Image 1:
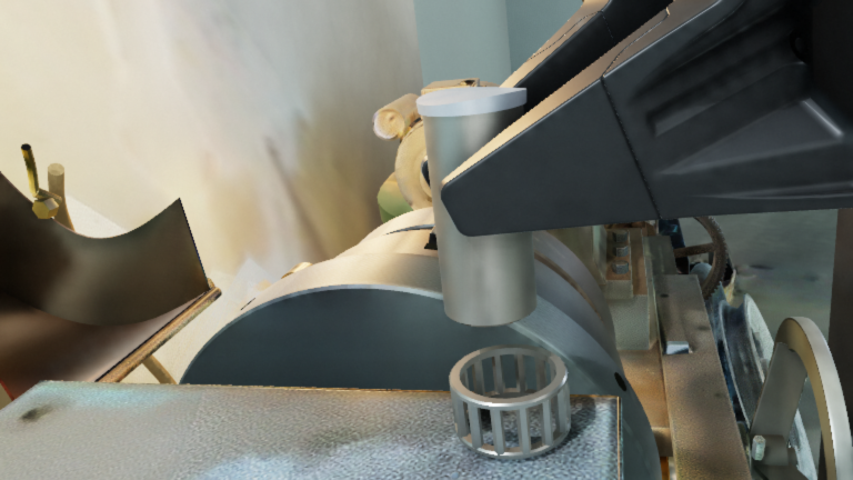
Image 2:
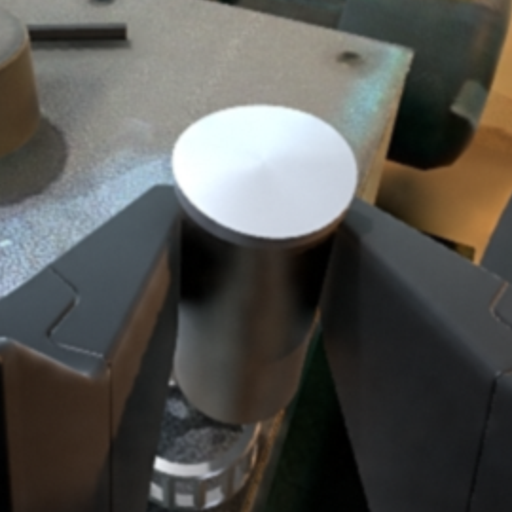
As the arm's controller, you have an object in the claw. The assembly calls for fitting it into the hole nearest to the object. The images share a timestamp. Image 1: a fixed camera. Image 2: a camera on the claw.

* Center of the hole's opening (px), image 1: [507, 371]
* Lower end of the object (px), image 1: [490, 308]
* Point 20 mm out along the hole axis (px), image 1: [499, 284]
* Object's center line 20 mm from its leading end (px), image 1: [482, 219]
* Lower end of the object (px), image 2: [236, 365]
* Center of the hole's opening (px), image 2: [187, 403]
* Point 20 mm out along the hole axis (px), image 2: [188, 337]
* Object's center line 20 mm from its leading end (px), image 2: [246, 290]
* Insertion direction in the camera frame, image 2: [0.02, 0.76, 0.65]
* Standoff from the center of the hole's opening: 11.5 mm
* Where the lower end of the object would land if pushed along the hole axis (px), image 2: [233, 401]
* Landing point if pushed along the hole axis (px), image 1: [495, 355]
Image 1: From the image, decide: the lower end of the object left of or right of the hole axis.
Left
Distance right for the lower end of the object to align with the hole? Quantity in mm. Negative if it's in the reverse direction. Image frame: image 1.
2.2
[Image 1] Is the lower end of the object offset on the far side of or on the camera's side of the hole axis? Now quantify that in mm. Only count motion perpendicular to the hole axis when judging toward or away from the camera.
7.4 mm to the far side
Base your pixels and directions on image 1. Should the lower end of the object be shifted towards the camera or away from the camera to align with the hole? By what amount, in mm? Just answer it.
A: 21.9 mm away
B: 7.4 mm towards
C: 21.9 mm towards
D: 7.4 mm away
B
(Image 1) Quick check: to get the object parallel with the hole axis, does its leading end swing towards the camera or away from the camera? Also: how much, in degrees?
1° away
